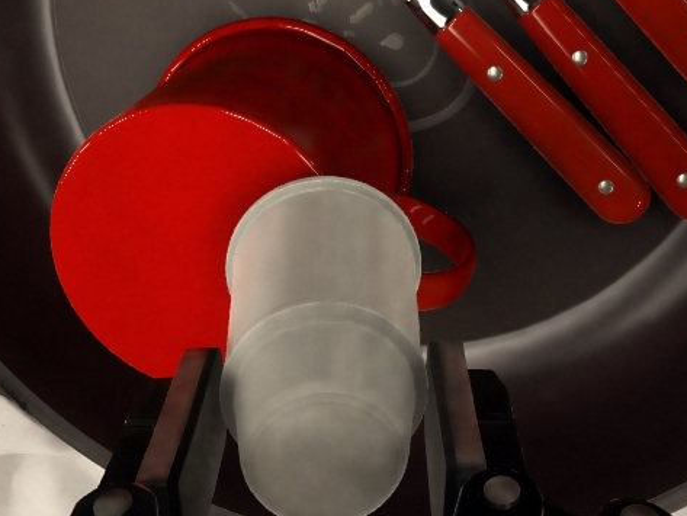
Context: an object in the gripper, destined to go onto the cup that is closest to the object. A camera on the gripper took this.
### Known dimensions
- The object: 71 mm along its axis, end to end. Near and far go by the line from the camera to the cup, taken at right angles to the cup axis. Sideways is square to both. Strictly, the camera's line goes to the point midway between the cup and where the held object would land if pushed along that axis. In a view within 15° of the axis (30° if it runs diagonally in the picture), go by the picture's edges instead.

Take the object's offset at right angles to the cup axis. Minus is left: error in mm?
27 mm

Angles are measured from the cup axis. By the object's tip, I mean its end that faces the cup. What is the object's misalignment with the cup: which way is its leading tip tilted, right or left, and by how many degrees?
Left, 11 degrees

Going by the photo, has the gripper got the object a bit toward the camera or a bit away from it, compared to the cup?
A bit toward the camera, 19 mm.
